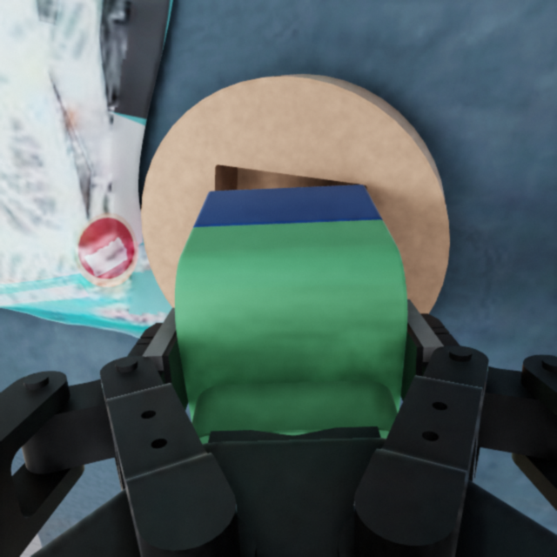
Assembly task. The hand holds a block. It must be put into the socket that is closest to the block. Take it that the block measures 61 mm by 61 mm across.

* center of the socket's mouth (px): [282, 247]
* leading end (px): [288, 258]
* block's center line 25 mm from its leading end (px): [289, 286]
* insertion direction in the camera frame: [0.26, -0.40, 0.88]
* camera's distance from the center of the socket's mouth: 20.9 cm
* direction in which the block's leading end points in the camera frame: [0.00, -0.46, 0.89]
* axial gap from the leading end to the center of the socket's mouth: 9.8 mm
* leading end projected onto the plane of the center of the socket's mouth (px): [294, 249]
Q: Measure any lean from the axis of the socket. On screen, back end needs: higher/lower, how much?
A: Higher, 3.0°
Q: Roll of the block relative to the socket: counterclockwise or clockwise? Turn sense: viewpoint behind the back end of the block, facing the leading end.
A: counterclockwise
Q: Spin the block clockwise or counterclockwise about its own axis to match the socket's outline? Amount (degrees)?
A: 6.5° clockwise
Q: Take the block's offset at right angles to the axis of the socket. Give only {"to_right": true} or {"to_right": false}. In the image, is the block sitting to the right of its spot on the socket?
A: {"to_right": true}
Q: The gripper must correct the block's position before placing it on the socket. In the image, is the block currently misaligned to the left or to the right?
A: To the right
